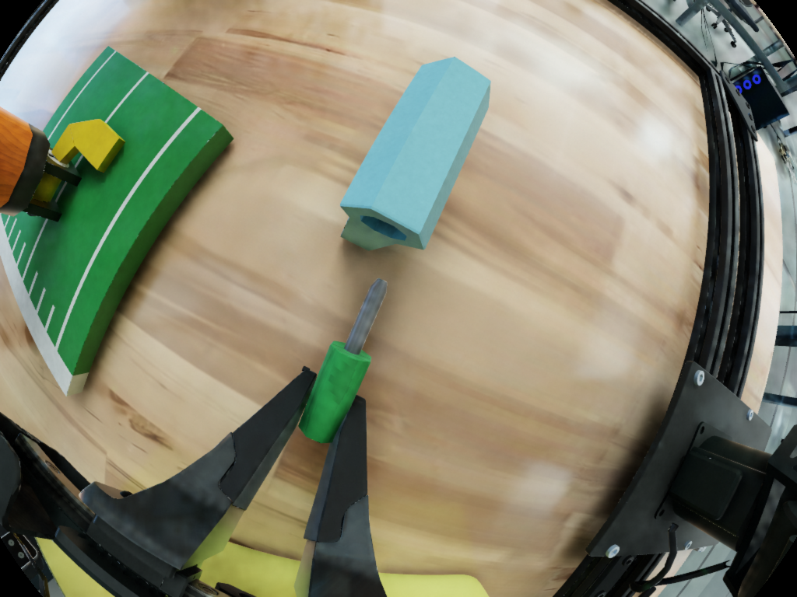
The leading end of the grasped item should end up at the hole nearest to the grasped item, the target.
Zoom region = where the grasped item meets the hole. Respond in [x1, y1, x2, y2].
[230, 190, 530, 490]
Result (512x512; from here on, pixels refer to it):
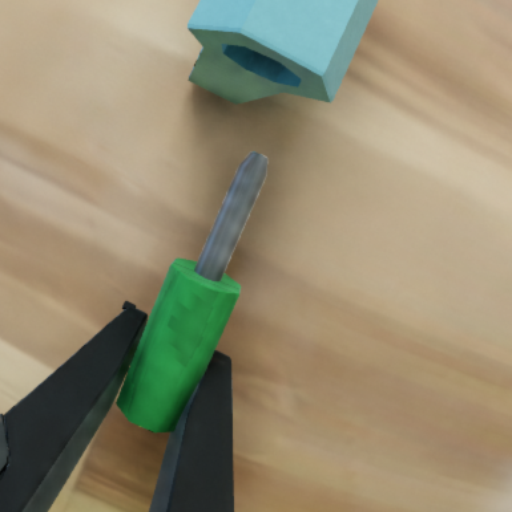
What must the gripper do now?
Swing the grasped item's back end 7° closer to the camera, pivoting on its leading end. Shift the grasped item 6.1 mm left and 7.4 mm closer to the camera. Then slide it straight in.
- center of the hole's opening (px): (260, 65)
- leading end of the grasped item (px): (260, 154)
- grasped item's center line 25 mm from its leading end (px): (203, 283)
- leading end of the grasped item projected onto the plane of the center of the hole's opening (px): (289, 90)
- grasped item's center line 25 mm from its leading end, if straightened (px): (200, 286)
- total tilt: 7°
